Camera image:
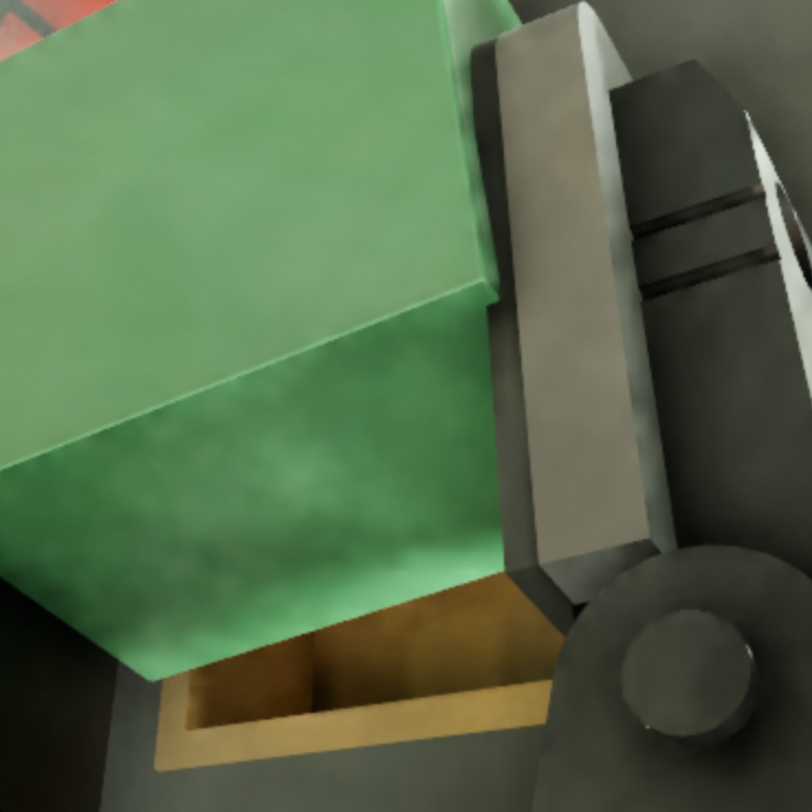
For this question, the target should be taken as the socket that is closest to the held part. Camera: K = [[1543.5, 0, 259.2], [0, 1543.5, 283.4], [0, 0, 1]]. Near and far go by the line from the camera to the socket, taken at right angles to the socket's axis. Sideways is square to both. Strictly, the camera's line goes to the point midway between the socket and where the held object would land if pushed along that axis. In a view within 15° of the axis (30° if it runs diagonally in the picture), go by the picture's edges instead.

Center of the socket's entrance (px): [420, 423]
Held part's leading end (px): [369, 376]
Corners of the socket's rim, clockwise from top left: [228, 263], [658, 114], [702, 658], [184, 731]
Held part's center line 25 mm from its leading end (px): [181, 167]
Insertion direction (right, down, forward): [0.60, 0.45, 0.66]
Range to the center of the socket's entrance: 11.5 cm
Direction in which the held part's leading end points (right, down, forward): [0.51, 0.56, 0.65]
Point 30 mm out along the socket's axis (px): [158, 231]
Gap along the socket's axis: 5.1 mm
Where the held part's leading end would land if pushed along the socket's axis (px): [407, 404]
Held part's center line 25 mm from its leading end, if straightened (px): [145, 210]
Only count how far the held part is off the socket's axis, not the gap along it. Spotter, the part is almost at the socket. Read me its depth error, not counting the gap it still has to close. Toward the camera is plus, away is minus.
-2.2 mm
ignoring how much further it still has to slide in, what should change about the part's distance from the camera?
make it closer
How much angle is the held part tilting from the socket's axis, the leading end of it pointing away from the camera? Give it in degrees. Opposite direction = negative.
0
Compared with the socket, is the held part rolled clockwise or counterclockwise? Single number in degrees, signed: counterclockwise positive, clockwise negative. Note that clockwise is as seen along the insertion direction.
10
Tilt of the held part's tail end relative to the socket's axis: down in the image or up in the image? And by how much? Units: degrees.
Up, 8 deg
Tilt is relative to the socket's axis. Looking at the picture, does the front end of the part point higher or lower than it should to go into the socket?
lower
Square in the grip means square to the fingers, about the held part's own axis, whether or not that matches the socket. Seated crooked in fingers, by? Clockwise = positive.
-5°
